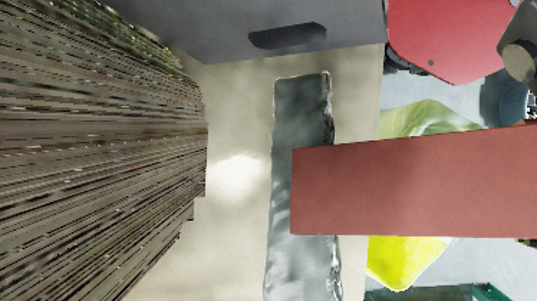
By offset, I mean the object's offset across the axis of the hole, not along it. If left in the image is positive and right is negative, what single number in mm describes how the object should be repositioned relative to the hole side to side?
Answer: +5 mm
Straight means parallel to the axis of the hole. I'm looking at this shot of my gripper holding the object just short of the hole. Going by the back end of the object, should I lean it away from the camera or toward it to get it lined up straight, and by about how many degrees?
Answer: Away from the camera, 4.7°
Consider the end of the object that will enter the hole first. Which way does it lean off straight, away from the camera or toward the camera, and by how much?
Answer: Away from the camera, 4.7°
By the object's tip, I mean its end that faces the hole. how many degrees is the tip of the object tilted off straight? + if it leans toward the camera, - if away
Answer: -4.7°
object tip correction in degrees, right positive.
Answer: 2.1
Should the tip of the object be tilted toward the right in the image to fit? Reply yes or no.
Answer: yes
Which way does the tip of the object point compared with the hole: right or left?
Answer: Left
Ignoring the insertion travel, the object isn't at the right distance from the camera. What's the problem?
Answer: It's too far from the camera.
